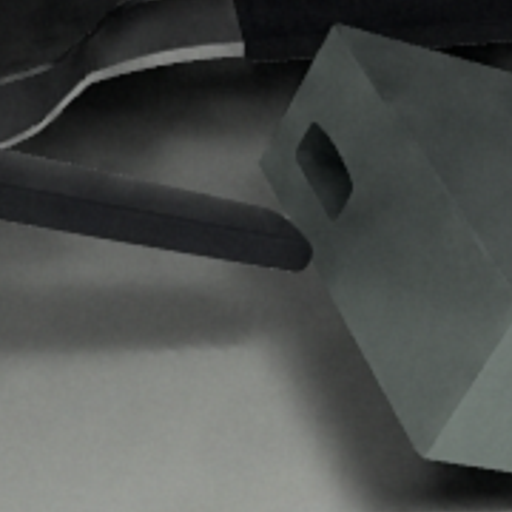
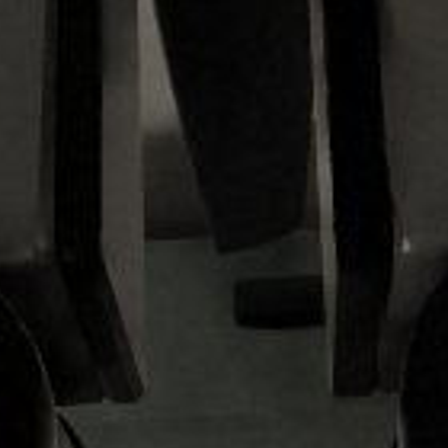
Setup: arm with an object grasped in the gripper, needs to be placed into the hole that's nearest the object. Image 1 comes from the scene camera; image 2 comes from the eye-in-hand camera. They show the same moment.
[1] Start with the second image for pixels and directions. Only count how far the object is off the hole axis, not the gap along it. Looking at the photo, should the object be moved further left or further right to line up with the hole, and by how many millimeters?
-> Further right, 3 mm

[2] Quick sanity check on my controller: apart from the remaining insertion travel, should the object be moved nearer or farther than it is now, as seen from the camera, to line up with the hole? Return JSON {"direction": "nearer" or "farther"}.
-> {"direction": "nearer"}

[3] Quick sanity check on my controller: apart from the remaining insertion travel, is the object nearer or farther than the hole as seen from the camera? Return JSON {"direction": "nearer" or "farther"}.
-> {"direction": "farther"}

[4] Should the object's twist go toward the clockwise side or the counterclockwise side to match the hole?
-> clockwise

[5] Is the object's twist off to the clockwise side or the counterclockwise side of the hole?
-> counterclockwise
